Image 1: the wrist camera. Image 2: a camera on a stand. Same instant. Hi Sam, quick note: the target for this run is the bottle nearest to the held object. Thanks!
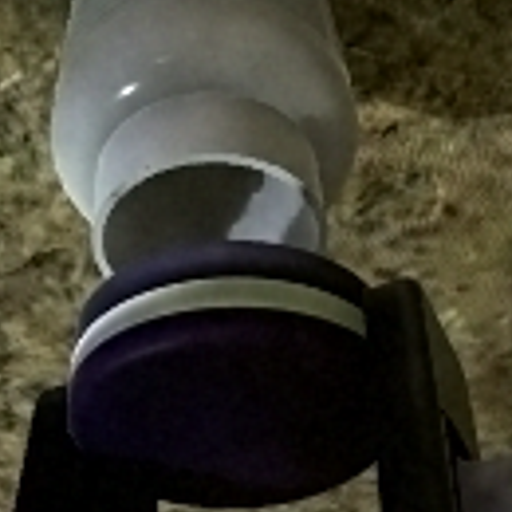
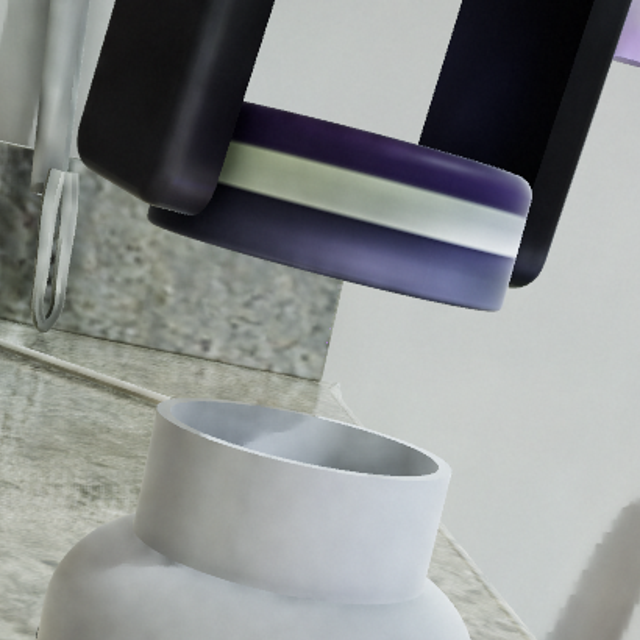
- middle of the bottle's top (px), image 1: (210,244)
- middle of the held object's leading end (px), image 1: (232,345)
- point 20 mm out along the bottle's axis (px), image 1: (216,353)
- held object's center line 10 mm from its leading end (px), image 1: (234,408)
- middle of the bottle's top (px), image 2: (304,436)
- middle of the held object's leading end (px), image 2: (323,266)
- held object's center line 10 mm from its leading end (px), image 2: (346,176)
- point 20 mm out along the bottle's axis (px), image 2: (343,262)
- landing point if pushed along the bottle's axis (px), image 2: (286,434)
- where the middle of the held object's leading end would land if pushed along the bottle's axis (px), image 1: (225,241)
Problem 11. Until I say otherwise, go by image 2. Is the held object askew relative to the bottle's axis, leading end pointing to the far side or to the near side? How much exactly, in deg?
near side, 1 degree
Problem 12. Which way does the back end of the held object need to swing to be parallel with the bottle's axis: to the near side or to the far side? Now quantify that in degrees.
near side, 1 degree
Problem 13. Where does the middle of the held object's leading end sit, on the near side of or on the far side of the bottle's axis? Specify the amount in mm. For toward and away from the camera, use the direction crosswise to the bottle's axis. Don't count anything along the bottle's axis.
near side, 0.8 mm
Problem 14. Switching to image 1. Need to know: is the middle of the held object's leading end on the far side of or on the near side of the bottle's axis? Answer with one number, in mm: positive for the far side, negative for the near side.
-0.4
